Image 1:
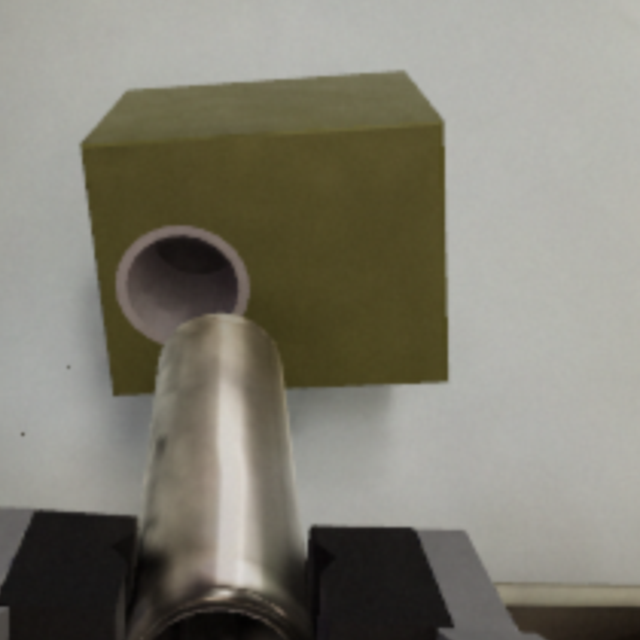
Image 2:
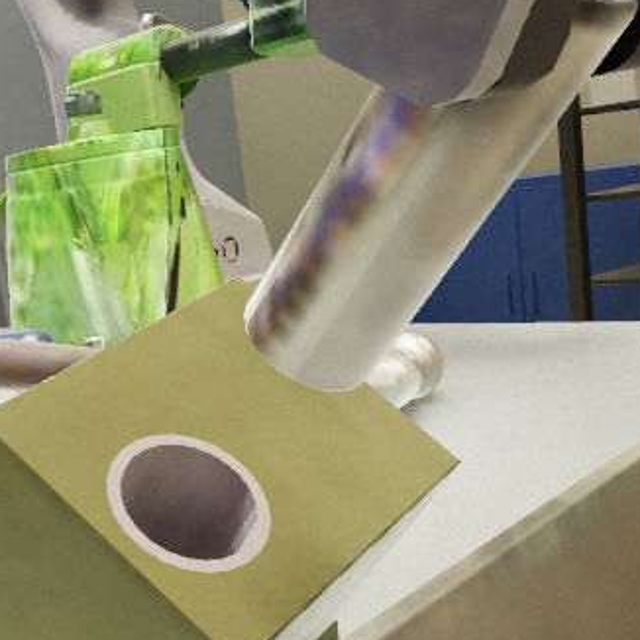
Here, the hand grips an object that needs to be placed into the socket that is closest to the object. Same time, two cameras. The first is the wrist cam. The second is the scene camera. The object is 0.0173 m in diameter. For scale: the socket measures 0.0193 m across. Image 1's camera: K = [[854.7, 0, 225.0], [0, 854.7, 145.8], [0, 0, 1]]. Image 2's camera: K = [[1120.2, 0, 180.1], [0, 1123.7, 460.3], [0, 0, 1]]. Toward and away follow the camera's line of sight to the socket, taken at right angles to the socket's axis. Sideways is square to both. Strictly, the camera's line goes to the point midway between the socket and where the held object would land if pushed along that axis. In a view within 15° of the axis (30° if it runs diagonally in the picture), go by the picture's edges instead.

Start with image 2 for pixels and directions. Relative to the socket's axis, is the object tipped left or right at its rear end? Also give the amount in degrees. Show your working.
Leading end at x=306, y=342
30 mm back along its center line: x=442, y=135
If it were straight, that would be at x=426, y=133
The difference has a component of 15.2 px right
At about 9.82 px/mm, that's 15.2 / 9.82 = 1.5 mm
Its rear end leans asin(1.5 / 30) = 3° that way, so its leading end points left
=> 3° right
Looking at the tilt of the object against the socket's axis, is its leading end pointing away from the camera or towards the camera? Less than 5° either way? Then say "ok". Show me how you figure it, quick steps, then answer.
If it were straight, the object would be seen about 54° from end-on
It's seen about 57° from end-on
Its rear end leans 57 - 54 = 3° away from the camera, so its leading end points towards the camera
=> ok
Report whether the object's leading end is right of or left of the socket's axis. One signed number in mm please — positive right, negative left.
+3.0
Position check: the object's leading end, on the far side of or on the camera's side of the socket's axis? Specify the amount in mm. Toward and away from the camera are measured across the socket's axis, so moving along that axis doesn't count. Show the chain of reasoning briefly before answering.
Image 2: leading end at x=306, y=342, socket at x=190, y=500
Image 1: leading end at x=220, y=364, socket at x=182, y=287
Let g be the gap along the axis, d the offset away from image 2's camera, and s the offset to the right in image 2
s ≈ 3.0 mm
In image 2 it looks 23.3 mm out along the axis: 0.69 g + 0.72 d - 0.01 s = 23.3
In image 1 it looks 9.1 mm out along the axis: 0.43 g - 0.54 d + 0.72 s = 9.1
Solving: g = 25.8 mm, d = 7.7 mm
=> 7.7 mm to the far side
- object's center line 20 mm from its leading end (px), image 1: x=219, y=454
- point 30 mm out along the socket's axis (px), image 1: x=158, y=380
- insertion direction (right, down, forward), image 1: [0.06, -0.26, 0.96]
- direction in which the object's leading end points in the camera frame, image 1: [0.00, -0.29, 0.96]
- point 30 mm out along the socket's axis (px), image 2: x=279, y=337
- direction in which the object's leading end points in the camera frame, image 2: [-0.39, 0.64, 0.67]
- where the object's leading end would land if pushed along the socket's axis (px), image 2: x=229, y=475
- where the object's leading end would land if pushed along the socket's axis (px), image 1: x=230, y=288
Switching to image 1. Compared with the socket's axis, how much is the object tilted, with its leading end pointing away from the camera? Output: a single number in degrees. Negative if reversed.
-1
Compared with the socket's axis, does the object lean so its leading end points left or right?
left
